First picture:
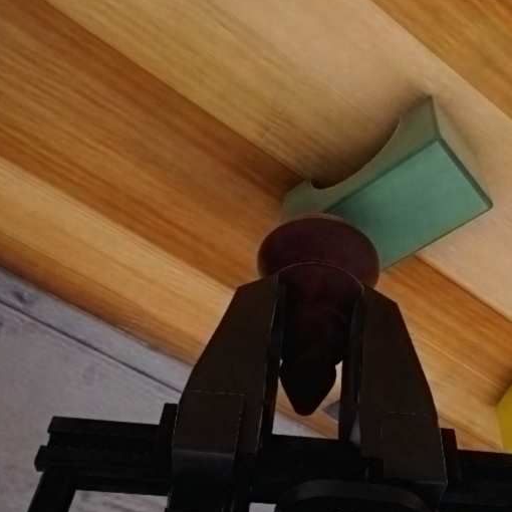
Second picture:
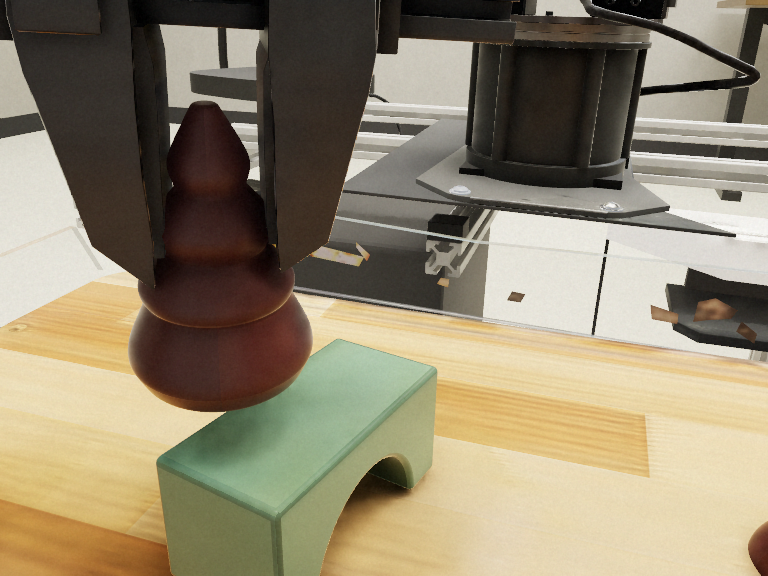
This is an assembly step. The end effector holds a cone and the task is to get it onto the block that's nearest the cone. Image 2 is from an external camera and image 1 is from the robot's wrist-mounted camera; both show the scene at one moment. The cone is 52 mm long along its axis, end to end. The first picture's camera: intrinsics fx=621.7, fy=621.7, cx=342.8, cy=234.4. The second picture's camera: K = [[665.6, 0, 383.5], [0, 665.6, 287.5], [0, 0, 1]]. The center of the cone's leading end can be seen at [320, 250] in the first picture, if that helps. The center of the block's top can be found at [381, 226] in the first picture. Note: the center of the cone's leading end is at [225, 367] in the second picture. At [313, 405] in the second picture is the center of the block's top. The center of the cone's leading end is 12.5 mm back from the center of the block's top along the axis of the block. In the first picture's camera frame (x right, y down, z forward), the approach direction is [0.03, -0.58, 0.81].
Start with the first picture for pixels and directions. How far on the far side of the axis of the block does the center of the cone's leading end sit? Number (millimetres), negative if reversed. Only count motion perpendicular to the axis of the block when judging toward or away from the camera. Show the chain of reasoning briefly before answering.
The first picture: leading end at [320, 250], block at [381, 226]
The second picture: leading end at [225, 367], block at [313, 405]
Let g be the gap along the axis, d the offset away from the first picture's camera, and s the offset to the right in the first picture
s ≈ -17.6 mm
In the first picture it looks 6.3 mm out along the axis: 0.57 g + 0.82 d + 0.07 s = 6.3
In the second picture it looks 8.2 mm out along the axis: 0.85 g - 0.52 d + 0.12 s = 8.2
Solving: g = 12.5 mm, d = 0.5 mm
Final answer: 0.5
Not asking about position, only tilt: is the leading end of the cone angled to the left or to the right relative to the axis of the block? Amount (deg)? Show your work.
Leading end at [320, 250]
50 mm back along its center line: [304, 405]
If it were straight, that would be at [306, 388]
The difference has a component of 2.2 px to the left
At about 4.51 px/mm, that's 2.2 / 4.51 = 0.5 mm
Its back end leans asin(0.5 / 50) = 1° that way, so its leading end points to the right
Final answer: Right, 1°
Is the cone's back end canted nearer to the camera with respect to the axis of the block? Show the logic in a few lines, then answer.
Leading end at [320, 250]
50 mm back along its center line: [304, 405]
If it were straight, that would be at [306, 388]
The difference has a component of 18.3 px further from the camera
At about 2.97 px/mm, that's 18.3 / 2.97 = 6.2 mm
Its back end leans asin(6.2 / 50) = 7° that way, so its leading end points nearer to the camera
Final answer: No
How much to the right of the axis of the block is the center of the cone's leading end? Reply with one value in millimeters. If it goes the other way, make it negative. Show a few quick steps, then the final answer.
Leading end at [320, 250], block at [381, 226]
Gap along the axis ≈ 12.5 mm
Pushed straight on, it lands at [322, 225]
Its miss has a component of 58.8 px to the left
Scale that way ≈ 3.34 px/mm
Offset = 58.8 / 3.34 = 17.6 mm
Final answer: -17.6
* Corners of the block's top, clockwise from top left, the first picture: [272, 243], [439, 134], [496, 208], [333, 302]
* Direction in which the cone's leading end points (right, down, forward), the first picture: [0.04, -0.68, 0.73]
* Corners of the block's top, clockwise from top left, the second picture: [151, 456], [337, 335], [440, 365], [276, 516]
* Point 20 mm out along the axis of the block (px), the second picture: [311, 320]
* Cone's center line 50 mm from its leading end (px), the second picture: [204, 112]
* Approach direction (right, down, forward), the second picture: [-0.02, 0.92, 0.38]
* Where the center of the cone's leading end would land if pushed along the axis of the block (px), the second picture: [229, 421]
